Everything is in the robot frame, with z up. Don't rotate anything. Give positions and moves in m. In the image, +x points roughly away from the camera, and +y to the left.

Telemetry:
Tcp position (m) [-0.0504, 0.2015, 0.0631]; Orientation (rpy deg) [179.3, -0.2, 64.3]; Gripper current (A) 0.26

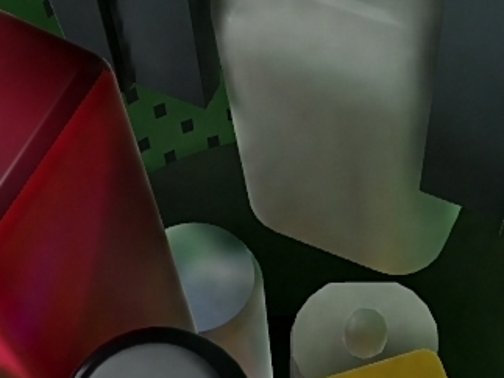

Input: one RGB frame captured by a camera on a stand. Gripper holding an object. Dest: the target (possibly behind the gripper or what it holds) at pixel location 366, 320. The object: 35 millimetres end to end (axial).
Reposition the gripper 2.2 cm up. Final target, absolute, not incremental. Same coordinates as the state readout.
[-0.0504, 0.2015, 0.0851]

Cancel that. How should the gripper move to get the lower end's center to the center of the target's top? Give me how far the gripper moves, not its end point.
[0.0012, -0.0013, -0.0365]

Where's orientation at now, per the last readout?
[179.3, -0.2, 64.3]
